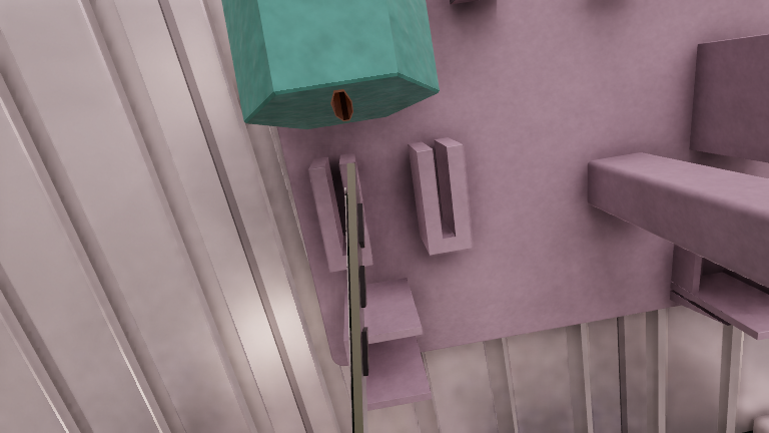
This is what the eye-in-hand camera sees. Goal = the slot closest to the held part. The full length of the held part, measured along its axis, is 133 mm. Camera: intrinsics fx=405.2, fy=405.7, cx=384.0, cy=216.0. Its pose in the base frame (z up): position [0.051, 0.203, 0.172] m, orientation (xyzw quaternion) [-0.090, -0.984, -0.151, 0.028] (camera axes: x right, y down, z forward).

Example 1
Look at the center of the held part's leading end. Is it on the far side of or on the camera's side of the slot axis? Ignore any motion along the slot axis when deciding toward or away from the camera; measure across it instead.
camera's side

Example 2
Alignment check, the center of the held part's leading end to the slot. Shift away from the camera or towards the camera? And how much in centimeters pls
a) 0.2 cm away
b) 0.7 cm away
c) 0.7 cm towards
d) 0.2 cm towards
b

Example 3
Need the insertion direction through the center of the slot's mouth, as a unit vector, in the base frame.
[-0.02, -0.97, -0.25]

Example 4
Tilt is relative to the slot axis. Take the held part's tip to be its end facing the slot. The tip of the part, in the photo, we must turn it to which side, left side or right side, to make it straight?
left

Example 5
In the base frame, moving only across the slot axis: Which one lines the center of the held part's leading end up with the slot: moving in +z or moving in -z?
-z

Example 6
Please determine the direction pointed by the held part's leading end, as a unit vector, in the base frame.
[-0.14, -0.88, -0.46]

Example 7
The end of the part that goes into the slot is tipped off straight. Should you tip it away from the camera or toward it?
toward

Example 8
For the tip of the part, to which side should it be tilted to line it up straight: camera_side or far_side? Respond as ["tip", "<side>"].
["tip", "camera_side"]
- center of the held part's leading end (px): (354, 183)
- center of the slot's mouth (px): (342, 108)
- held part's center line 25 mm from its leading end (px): (358, 288)
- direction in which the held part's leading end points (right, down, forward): [-0.04, -0.98, 0.18]
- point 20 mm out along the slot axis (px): (356, 185)
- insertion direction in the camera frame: [-0.16, -0.98, -0.06]
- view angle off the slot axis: 78 degrees
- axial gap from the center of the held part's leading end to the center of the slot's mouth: 2.0 cm
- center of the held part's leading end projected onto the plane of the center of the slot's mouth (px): (341, 102)
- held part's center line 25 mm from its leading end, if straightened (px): (371, 284)
